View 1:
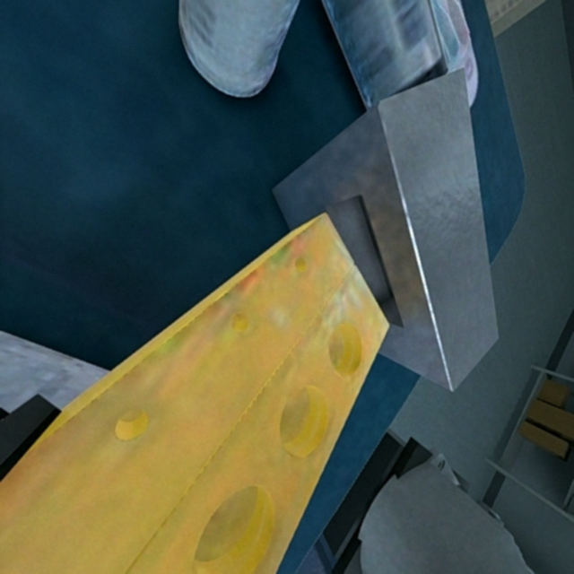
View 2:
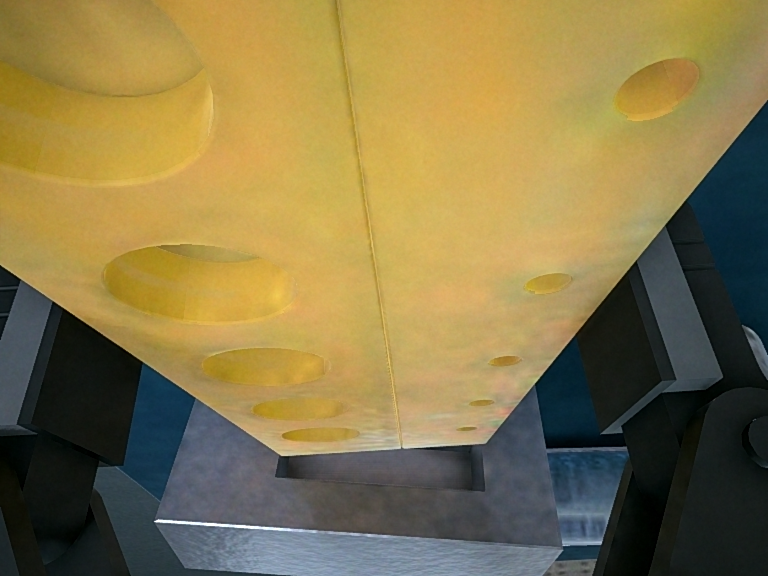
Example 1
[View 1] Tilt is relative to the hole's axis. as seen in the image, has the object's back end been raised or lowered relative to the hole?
it's been lowered.
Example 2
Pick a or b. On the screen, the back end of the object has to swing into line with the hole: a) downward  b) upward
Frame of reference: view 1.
b
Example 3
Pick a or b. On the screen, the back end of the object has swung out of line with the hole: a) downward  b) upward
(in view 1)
a
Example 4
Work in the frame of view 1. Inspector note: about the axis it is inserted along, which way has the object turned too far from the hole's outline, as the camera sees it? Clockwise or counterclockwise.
counterclockwise
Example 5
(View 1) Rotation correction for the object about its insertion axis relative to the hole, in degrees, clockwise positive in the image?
+6
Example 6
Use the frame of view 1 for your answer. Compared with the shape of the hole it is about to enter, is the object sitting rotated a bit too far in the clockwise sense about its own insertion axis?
No
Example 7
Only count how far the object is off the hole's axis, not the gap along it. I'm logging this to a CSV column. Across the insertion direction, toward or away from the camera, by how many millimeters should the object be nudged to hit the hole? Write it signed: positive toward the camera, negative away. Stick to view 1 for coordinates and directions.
7.5
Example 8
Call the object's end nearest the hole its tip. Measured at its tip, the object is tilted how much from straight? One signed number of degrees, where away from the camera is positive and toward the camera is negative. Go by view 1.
+15°
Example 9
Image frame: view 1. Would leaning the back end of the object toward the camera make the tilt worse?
Yes
